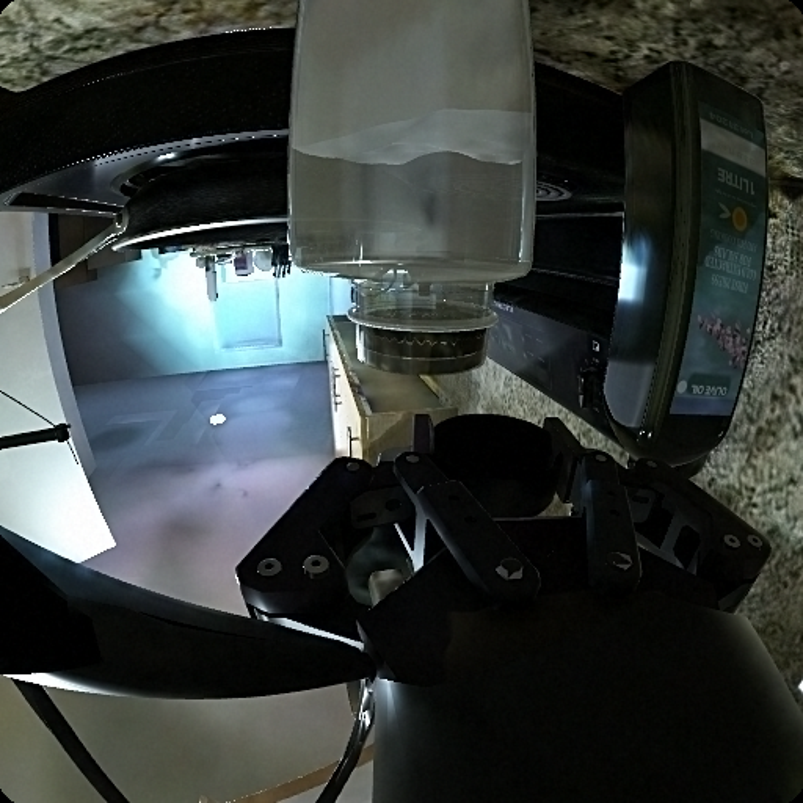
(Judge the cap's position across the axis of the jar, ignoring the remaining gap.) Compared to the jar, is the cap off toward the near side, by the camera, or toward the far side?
Toward the near side, 7.1 mm.

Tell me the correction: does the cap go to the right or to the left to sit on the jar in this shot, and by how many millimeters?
To the left, 31.4 millimeters
